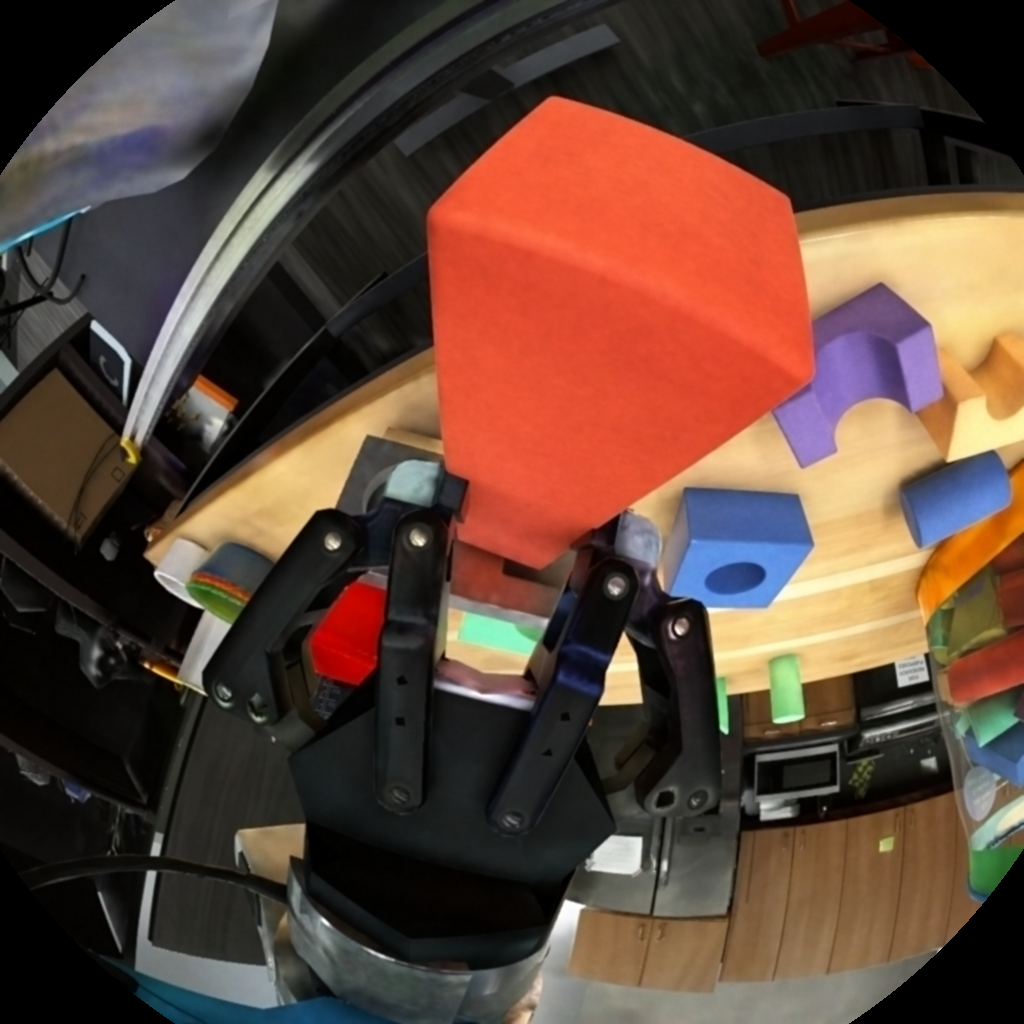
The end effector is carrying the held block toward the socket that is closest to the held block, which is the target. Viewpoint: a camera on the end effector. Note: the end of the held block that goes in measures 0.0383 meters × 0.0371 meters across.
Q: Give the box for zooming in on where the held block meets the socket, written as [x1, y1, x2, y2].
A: [280, 250, 760, 730]
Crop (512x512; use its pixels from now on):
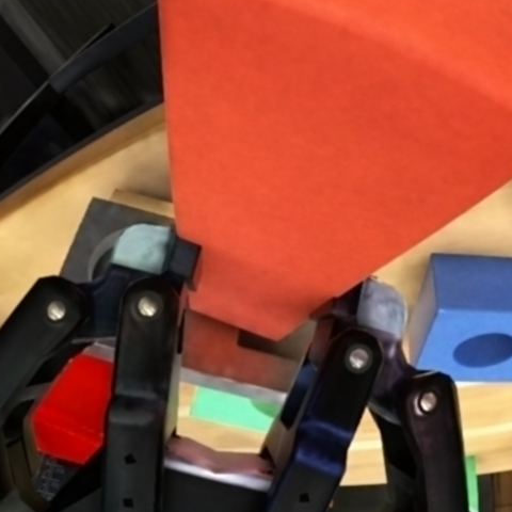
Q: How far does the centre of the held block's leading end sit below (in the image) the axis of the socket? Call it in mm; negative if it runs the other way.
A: -9.8
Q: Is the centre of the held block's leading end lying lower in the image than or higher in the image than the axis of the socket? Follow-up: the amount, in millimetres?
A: 9.8 mm higher
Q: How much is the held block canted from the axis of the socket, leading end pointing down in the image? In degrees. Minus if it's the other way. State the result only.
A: -10
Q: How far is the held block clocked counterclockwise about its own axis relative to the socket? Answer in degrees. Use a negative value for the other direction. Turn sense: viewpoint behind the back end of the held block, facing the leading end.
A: -6
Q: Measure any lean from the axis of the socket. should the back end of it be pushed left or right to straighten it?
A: right
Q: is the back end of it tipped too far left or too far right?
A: left
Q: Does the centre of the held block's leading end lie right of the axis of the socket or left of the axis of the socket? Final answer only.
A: left
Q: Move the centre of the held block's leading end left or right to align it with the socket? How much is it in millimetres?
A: 18.2 mm right
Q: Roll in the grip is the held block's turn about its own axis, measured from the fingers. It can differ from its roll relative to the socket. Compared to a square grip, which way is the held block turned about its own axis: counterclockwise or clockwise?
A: clockwise
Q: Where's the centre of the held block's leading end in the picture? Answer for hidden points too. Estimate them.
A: [250, 281]
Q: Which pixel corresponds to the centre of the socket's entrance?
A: [291, 311]
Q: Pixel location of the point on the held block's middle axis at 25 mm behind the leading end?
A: [258, 263]
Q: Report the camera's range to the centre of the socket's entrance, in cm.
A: 18.4 cm
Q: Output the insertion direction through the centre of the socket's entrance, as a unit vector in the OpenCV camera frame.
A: [-0.20, 0.40, 0.89]
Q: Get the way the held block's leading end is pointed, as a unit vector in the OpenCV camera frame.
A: [-0.11, 0.24, 0.97]
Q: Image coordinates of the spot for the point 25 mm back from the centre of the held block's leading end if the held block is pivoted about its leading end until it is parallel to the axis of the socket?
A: [264, 252]
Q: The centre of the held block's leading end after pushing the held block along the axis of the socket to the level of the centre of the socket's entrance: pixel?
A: [247, 286]
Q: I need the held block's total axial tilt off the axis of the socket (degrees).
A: 12
